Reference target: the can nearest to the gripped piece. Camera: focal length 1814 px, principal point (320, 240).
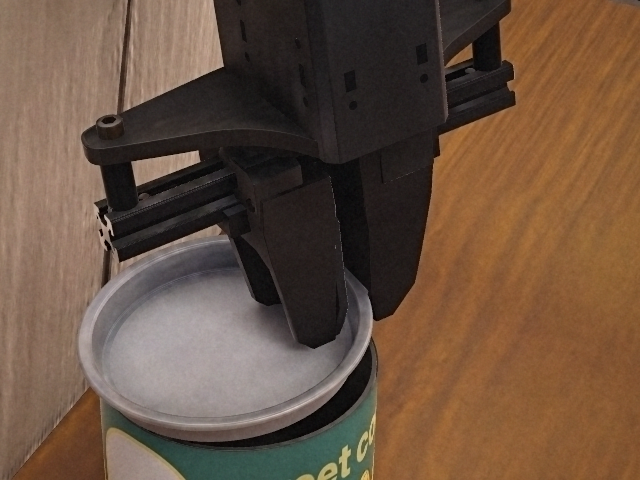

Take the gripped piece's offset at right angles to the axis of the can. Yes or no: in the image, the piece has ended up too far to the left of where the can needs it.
Yes
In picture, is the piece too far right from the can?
No
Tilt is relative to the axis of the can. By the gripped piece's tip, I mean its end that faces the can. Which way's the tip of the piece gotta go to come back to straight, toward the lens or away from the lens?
Toward
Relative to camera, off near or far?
Near
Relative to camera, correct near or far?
Far
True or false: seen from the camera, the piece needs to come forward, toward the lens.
False
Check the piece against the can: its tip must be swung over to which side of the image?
Left
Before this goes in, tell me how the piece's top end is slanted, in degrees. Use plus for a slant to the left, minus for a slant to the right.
+6°
